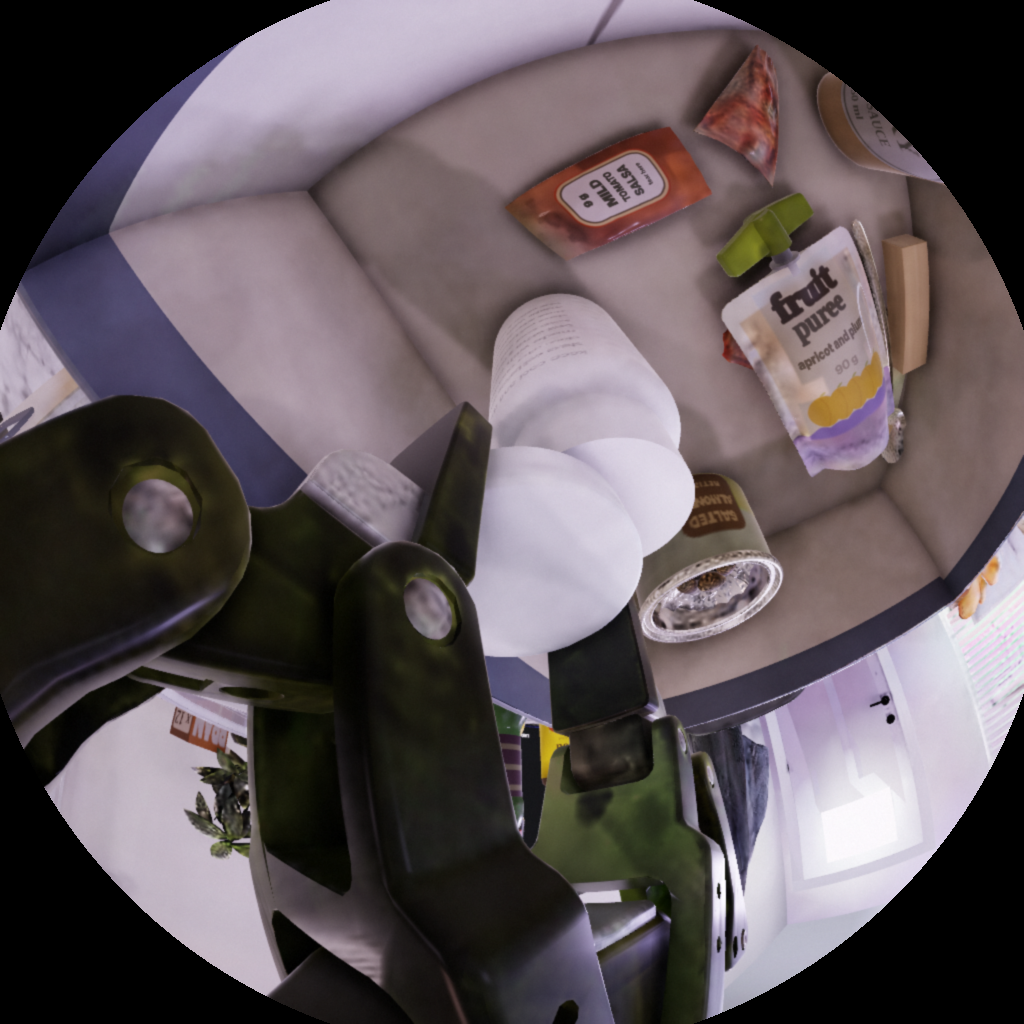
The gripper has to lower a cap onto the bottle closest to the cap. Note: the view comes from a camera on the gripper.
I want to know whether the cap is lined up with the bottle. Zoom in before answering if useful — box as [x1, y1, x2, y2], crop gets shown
[270, 270, 800, 800]
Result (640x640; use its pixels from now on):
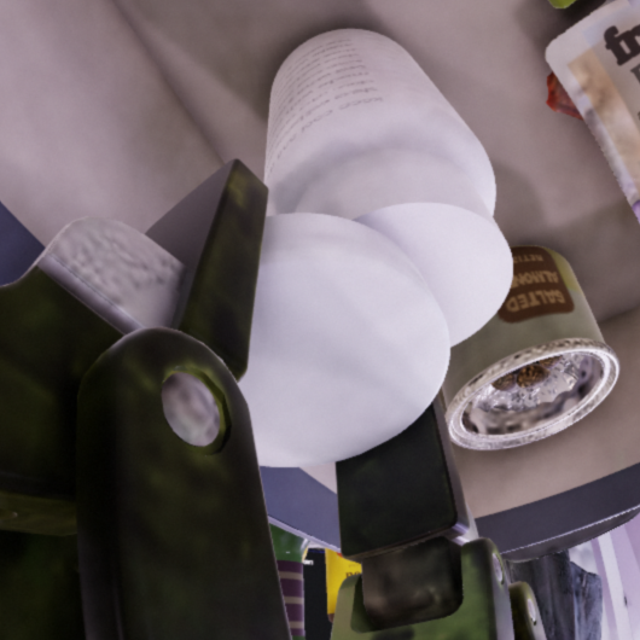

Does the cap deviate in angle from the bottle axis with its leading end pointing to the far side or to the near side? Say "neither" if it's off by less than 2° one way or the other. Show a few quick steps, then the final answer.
Leading end at [296, 337]
10 mm back along its center line: [301, 380]
If it were straight, that would be at [297, 387]
The difference has a component of 5.8 px to the near side
At about 3.57 px/mm, that's 5.8 / 3.57 = 1.6 mm
Its tail end leans asin(1.6 / 10) = 9° that way, so its leading end points to the far side
So: Far side

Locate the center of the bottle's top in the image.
[406, 296]

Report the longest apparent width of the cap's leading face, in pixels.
271 px

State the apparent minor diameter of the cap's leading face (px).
210 px

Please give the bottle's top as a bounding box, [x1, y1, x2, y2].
[292, 202, 511, 362]

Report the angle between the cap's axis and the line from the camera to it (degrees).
42°

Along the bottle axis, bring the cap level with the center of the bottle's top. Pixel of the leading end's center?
[295, 308]
